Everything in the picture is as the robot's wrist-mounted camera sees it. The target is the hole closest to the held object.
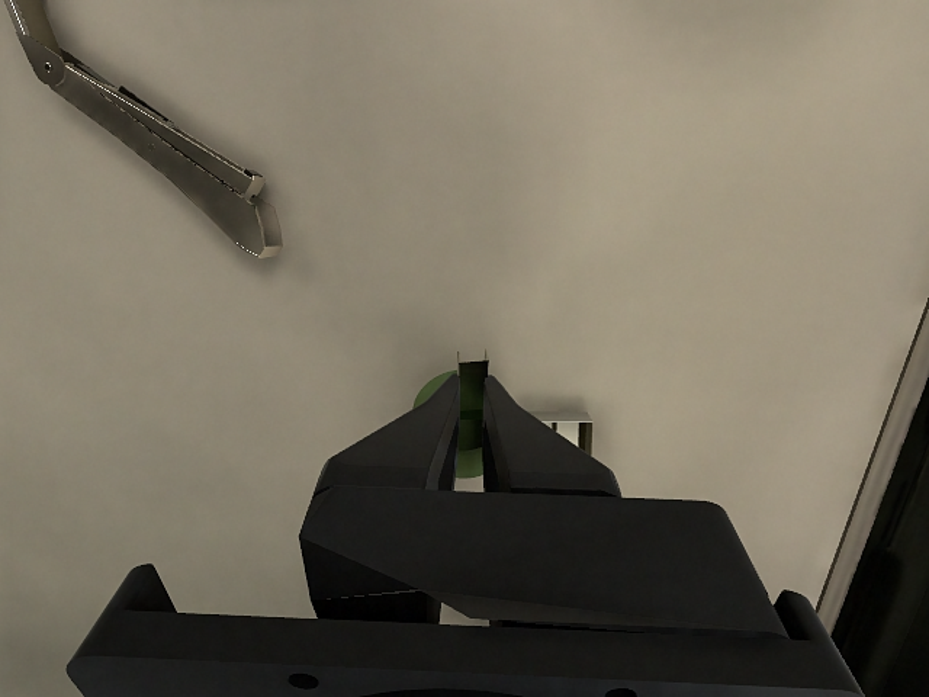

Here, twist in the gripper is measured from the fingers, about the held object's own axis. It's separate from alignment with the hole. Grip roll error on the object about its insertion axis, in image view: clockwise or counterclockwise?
counterclockwise
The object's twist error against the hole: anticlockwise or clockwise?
The twist error is anticlockwise.
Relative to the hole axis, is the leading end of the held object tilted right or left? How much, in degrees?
left, 4°
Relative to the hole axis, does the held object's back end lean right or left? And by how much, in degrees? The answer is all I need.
right, 4°
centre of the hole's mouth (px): [462, 407]
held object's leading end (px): [471, 404]
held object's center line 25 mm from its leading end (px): [472, 355]
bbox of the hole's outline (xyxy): [440, 395, 483, 419]
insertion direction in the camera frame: [0.06, 0.66, 0.75]
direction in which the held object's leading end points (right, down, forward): [-0.01, 0.67, 0.74]
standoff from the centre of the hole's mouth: 1.4 mm
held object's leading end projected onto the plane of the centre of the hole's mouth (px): [471, 406]
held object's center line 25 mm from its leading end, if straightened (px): [467, 356]
